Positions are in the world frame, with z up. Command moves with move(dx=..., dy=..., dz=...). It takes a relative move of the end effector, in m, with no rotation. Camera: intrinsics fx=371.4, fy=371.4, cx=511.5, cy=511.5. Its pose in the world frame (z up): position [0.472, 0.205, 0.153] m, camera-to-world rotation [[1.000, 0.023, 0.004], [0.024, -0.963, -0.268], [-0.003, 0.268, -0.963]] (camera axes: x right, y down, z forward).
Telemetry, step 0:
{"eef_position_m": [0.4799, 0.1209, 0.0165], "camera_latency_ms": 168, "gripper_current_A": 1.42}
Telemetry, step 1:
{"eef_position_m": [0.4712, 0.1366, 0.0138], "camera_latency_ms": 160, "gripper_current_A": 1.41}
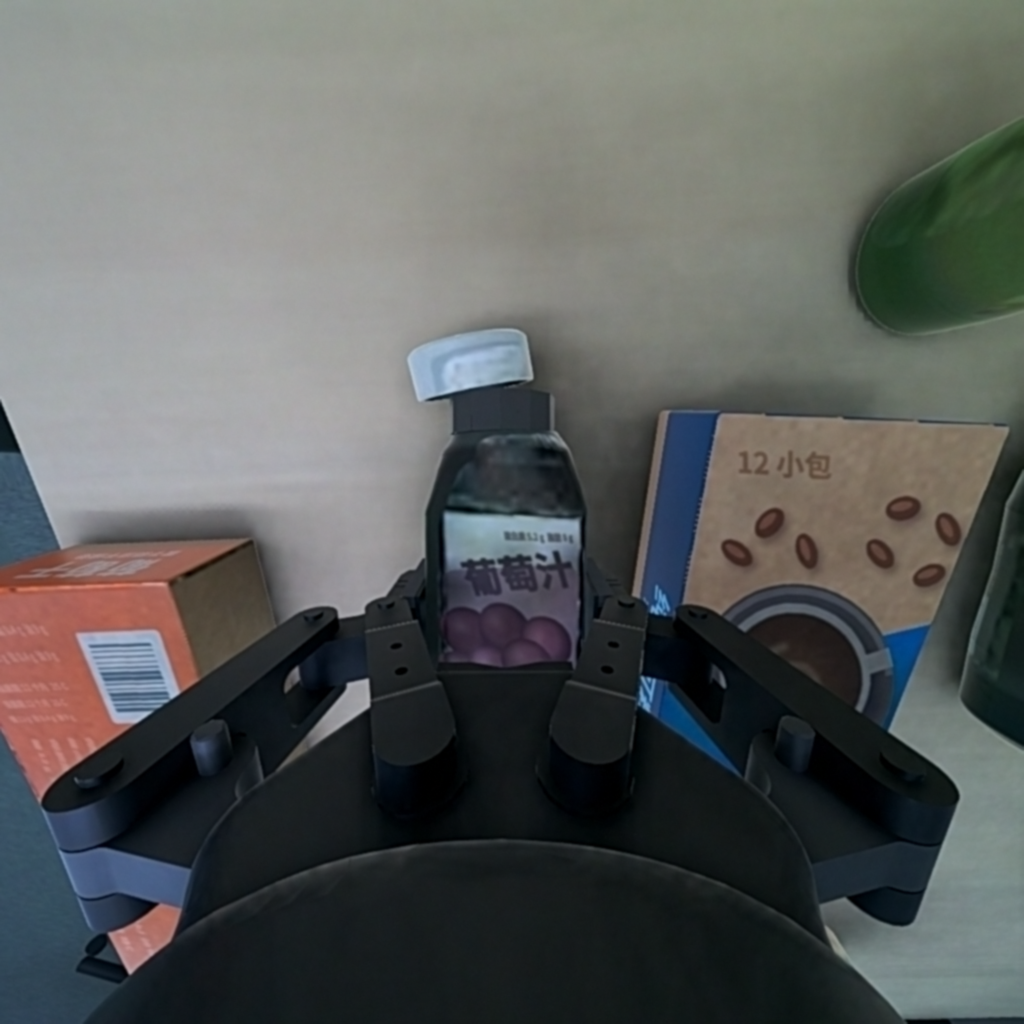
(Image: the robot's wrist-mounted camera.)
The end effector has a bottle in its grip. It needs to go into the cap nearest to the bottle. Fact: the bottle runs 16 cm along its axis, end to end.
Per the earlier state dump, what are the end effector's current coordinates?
[0.4712, 0.1366, 0.0138]
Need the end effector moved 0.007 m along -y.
move(dx=0.0000, dy=-0.0070, dz=0.0000)
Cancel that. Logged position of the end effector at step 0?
[0.4799, 0.1209, 0.0165]
